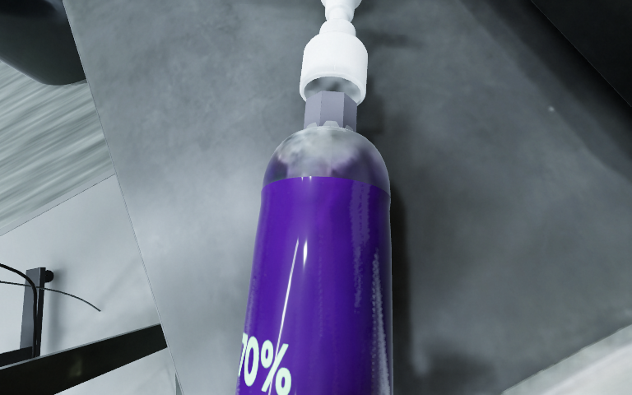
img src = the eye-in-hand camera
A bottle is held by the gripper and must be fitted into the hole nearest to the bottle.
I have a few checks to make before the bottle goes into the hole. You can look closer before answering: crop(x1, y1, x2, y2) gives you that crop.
crop(210, 20, 520, 330)
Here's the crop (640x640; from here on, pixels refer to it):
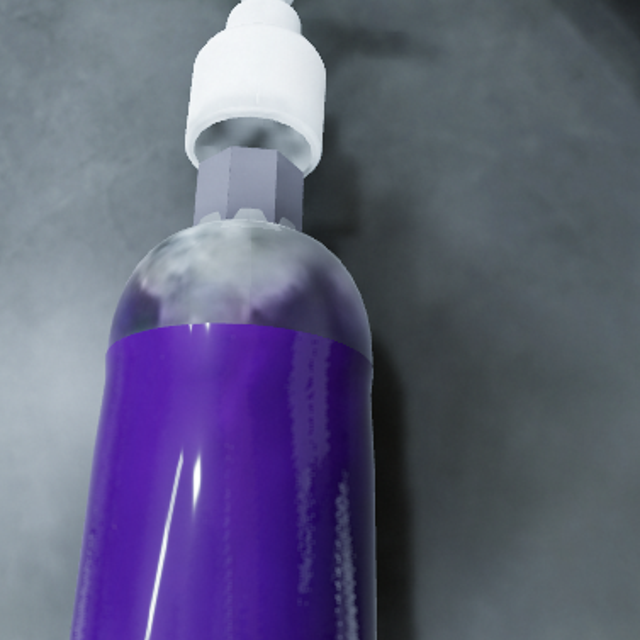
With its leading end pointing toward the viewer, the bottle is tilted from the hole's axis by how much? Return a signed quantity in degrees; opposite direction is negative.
-4
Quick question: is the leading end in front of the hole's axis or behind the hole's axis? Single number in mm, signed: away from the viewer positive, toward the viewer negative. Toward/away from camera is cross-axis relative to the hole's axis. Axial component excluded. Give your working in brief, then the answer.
Leading end at [249, 180], hole at [252, 154]
Gap along the axis ≈ 4.1 mm
Pushed straight in, it lands at [250, 162]
Its miss has a component of 8.0 px away from the viewer
Scale that way ≈ 2.84 px/mm
Offset = 8.0 / 2.84 = 2.8 mm
Final answer: 2.8
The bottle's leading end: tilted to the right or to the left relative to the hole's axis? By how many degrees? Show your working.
Leading end at [249, 180]
50 mm back along its center line: [235, 424]
If it were straight, that would be at [228, 427]
The difference has a component of 7.5 px to the right
At about 5.58 px/mm, that's 7.5 / 5.58 = 1.3 mm
Its rear end leans asin(1.3 / 50) = 1° that way, so its leading end points to the left
Final answer: Left, 1 degree
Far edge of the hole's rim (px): [249, 185]
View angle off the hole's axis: 57 degrees
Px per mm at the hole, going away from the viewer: 2.9
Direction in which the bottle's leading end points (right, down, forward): [0.06, -0.95, 0.30]
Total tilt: 4 degrees
